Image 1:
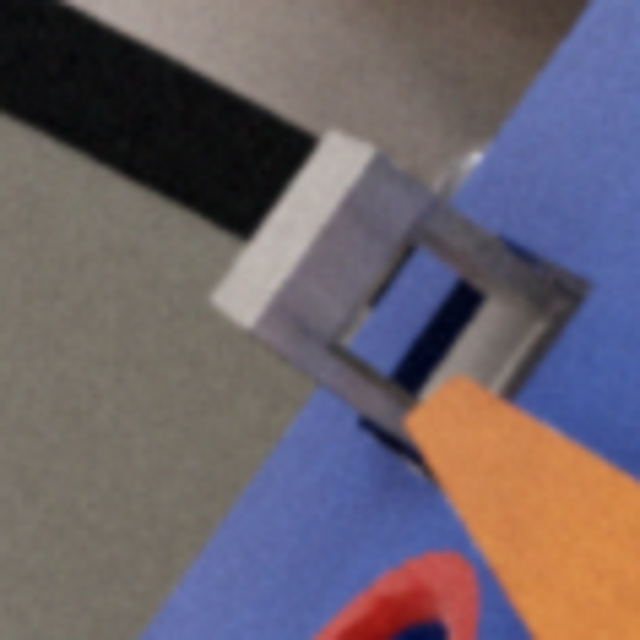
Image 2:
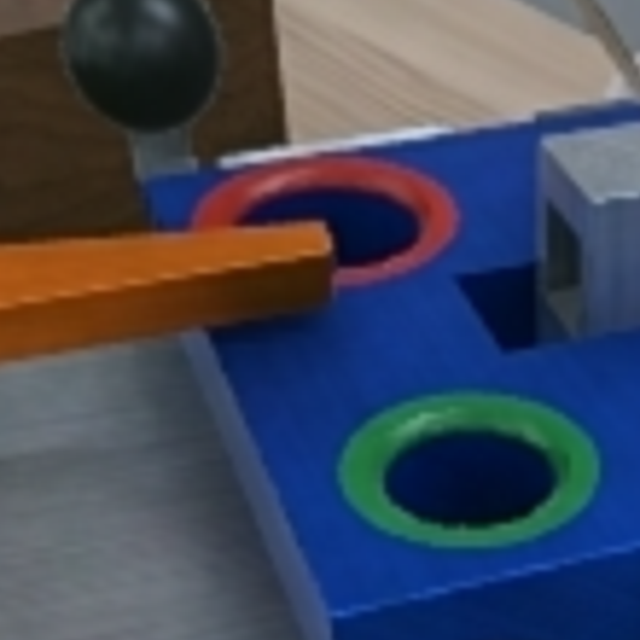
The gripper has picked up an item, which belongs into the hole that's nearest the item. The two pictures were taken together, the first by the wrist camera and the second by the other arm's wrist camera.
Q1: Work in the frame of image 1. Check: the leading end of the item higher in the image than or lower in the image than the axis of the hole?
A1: lower

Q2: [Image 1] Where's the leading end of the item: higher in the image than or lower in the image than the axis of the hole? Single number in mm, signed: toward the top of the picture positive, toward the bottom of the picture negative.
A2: -2.4

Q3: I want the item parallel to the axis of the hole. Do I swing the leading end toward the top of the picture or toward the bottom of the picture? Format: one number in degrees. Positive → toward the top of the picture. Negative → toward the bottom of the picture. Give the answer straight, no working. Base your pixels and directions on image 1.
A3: 1

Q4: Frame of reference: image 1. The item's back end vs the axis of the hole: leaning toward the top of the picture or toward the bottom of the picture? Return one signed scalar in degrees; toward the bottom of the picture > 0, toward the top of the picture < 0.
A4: -1

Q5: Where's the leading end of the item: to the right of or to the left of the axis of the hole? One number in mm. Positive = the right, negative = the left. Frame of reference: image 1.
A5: -5.1

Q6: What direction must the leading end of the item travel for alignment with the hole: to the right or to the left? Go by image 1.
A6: right

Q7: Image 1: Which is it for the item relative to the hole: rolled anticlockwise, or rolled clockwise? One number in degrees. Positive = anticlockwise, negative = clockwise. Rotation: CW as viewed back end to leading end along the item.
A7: -13
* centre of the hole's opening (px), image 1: (439, 334)
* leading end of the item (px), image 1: (465, 441)
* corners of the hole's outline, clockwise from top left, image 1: (418, 233), (539, 322), (460, 433), (338, 345)
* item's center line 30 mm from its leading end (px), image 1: (605, 535)
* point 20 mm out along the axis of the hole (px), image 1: (515, 383)
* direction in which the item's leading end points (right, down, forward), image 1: [-0.21, -0.17, 0.96]
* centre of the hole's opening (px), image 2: (563, 268)
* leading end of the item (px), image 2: (330, 263)
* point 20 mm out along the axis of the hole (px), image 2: (399, 297)
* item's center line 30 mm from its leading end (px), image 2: (60, 308)
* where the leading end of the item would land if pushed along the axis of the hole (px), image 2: (548, 226)
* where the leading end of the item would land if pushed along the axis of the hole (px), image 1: (370, 370)
